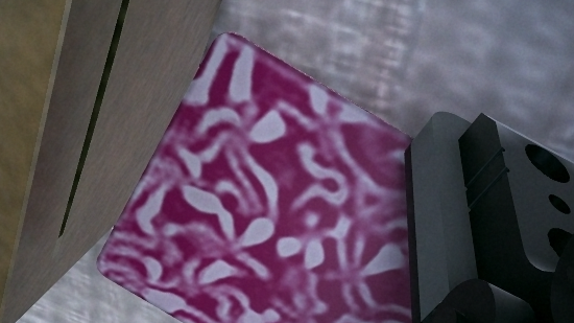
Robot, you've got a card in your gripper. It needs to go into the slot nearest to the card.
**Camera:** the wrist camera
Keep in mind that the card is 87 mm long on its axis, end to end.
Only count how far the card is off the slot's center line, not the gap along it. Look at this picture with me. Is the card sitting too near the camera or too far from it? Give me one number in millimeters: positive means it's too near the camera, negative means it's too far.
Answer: -7 mm

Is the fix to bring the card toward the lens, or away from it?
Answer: Toward the lens, 7 mm.

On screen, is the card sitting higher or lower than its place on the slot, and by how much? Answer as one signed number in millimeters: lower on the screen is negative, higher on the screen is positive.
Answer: -4 mm

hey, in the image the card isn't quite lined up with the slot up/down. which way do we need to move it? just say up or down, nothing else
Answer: up

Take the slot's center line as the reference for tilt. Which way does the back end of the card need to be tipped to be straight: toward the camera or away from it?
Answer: The back end needs to be tipped toward the camera.

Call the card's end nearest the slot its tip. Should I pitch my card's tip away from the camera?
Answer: Yes.

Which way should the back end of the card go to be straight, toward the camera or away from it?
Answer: Toward the camera, by 12°.
